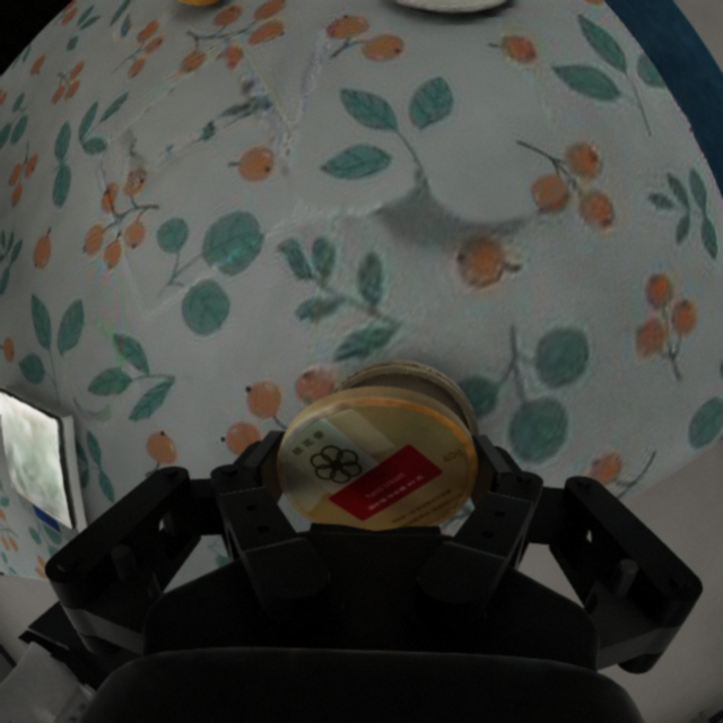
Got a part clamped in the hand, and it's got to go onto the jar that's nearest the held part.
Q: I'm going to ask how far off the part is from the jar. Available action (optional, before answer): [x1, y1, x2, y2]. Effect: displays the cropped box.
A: [290, 260, 660, 630]
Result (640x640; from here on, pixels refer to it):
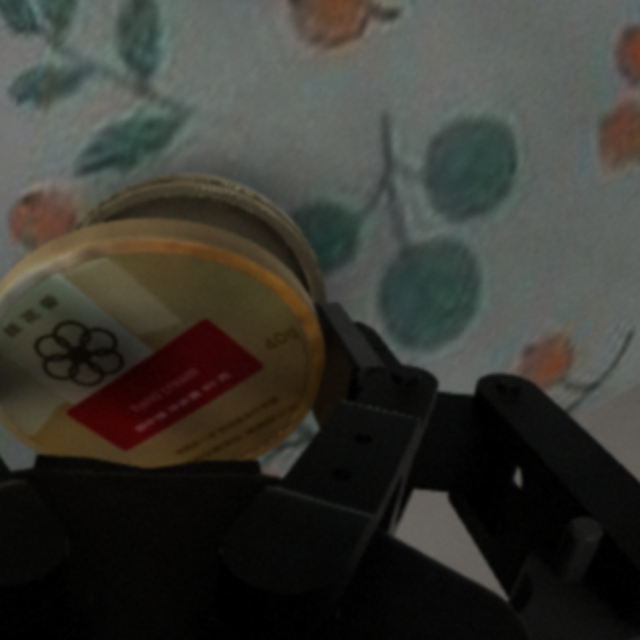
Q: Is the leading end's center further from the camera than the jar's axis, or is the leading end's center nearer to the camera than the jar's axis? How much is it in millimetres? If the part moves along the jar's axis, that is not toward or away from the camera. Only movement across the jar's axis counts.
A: Further, 1.3 mm
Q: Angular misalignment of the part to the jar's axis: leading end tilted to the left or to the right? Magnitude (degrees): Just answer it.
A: Left, 6 degrees
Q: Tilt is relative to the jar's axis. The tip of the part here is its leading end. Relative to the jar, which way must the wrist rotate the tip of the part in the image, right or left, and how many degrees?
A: Right, 6 degrees
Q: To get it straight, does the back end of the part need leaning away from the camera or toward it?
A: Toward the camera
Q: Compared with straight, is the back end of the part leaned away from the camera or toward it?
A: Away from the camera
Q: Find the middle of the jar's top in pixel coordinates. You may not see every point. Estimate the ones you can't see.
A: (183, 328)
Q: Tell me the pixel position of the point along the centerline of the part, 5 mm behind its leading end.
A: (150, 378)
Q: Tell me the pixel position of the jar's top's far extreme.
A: (162, 449)
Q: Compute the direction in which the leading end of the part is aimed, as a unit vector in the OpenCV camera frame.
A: [0.05, -0.46, 0.89]
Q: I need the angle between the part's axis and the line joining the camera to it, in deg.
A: 44 degrees
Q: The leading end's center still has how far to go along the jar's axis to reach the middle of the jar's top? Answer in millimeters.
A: 19.8 mm
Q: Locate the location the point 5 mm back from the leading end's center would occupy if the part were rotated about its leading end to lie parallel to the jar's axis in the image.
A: (148, 371)
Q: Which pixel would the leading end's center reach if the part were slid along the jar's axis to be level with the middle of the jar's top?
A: (157, 329)
